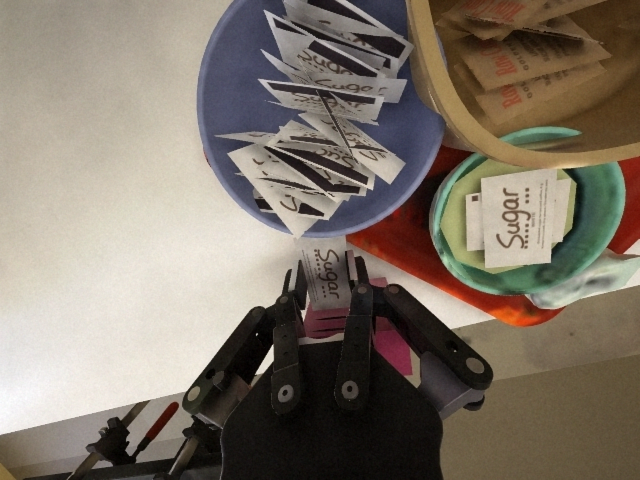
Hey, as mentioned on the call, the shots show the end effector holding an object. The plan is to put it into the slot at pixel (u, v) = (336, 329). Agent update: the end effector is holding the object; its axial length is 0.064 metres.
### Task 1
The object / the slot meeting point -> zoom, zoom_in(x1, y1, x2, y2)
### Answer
zoom_in(260, 220, 390, 350)
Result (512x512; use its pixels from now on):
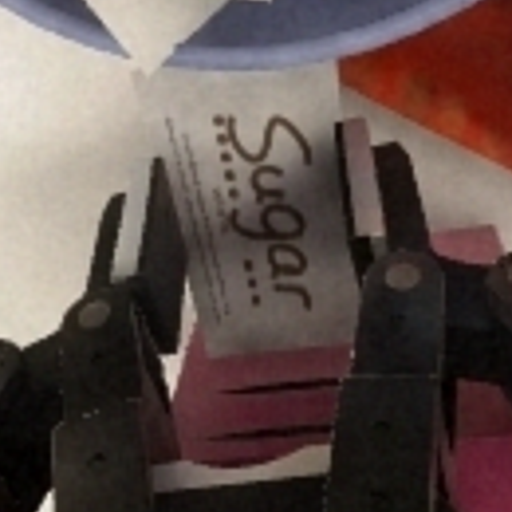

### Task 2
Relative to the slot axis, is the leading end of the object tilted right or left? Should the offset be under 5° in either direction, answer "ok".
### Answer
ok

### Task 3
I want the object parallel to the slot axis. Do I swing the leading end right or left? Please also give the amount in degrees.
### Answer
1° right

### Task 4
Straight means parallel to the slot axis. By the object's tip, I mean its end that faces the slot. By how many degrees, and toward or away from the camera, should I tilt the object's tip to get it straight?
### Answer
7 degrees, away from the camera.

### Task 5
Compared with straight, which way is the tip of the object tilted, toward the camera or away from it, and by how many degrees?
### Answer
Toward the camera, 7°

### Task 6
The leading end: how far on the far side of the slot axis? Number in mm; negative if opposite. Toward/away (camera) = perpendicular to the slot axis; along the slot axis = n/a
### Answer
22.8

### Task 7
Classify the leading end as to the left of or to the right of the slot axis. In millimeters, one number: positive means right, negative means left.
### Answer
-0.5
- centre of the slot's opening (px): [303, 430]
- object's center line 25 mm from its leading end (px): [263, 236]
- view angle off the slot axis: 54°
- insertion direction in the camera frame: [0.19, 0.95, 0.23]
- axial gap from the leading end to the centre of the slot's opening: 3.0 mm
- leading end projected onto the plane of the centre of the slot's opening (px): [286, 362]
